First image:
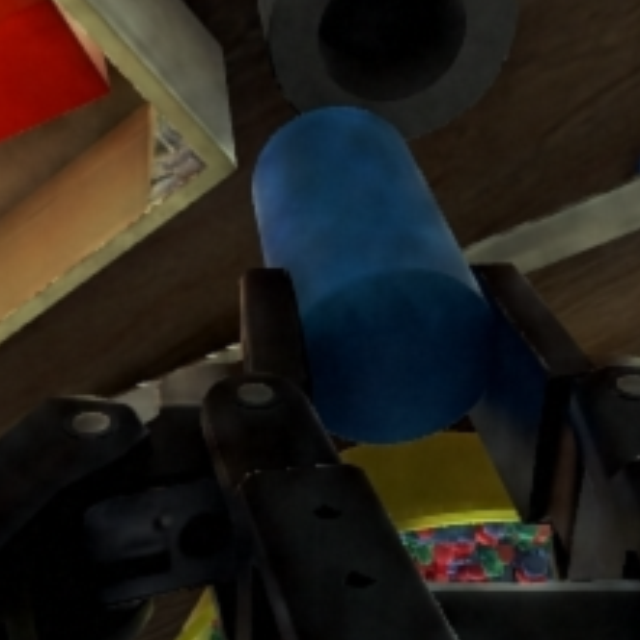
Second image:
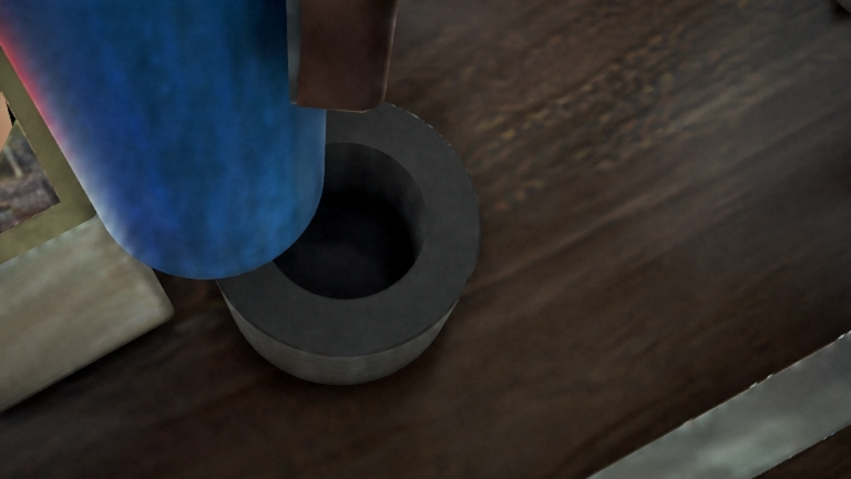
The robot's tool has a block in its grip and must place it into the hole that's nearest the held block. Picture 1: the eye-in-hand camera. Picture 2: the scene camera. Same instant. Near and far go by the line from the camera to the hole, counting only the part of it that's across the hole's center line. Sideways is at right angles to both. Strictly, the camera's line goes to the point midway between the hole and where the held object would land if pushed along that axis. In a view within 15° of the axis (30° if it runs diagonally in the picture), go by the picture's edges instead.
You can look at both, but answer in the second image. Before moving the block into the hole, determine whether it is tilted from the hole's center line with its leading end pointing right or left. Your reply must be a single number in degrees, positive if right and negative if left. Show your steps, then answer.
Leading end at (211, 174)
30 mm back along its center line: (177, 37)
If it were straight, that would be at (170, 54)
The difference has a component of 8.1 px right
At about 10.72 px/mm, that's 8.1 / 10.72 = 0.8 mm
Its back end leans asin(0.8 / 30) = 2° that way, so its leading end points left
Answer: -2
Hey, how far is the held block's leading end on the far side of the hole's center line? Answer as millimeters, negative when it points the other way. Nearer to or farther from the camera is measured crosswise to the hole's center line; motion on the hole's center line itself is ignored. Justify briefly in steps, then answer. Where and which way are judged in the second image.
The second image: leading end at (211, 174), hole at (344, 218)
The first image: leading end at (331, 181), hole at (391, 33)
Let g be the gap along the axis, d the offset away from the second image's camera, and s the offset to the right in the second image
s ≈ -19.0 mm
In the second image it looks 4.6 mm out along the axis: 0.33 g + 0.93 d + 0.17 s = 4.6
In the first image it looks 18.8 mm out along the axis: 0.4 g - 0.9 d + 0.19 s = 18.8
Solving: g = 41.7 mm, d = -6.4 mm
Answer: -6.4
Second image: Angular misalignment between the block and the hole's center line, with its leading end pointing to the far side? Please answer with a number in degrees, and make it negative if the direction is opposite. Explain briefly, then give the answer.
Leading end at (211, 174)
30 mm back along its center line: (177, 37)
If it were straight, that would be at (170, 54)
The difference has a component of 17.0 px to the far side
At about 9.16 px/mm, that's 17.0 / 9.16 = 1.9 mm
Its back end leans asin(1.9 / 30) = 4° that way, so its leading end points to the near side
Answer: -4
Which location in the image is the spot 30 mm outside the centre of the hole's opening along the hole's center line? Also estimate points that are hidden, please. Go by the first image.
(419, 93)
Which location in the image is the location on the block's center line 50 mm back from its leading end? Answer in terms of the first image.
(379, 324)
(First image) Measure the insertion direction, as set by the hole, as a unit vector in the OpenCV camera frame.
[0.04, -0.58, 0.81]
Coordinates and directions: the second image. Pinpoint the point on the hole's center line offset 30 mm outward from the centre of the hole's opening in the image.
(348, 150)
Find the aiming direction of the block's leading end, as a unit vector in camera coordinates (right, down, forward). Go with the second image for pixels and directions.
[-0.12, 0.37, 0.92]
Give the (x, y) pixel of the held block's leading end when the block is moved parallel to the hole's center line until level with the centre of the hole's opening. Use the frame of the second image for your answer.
(241, 265)
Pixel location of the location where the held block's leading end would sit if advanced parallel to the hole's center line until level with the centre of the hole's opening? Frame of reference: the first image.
(307, 88)
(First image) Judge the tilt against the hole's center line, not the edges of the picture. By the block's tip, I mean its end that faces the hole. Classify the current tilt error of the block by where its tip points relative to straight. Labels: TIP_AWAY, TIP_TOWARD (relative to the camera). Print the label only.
TIP_AWAY
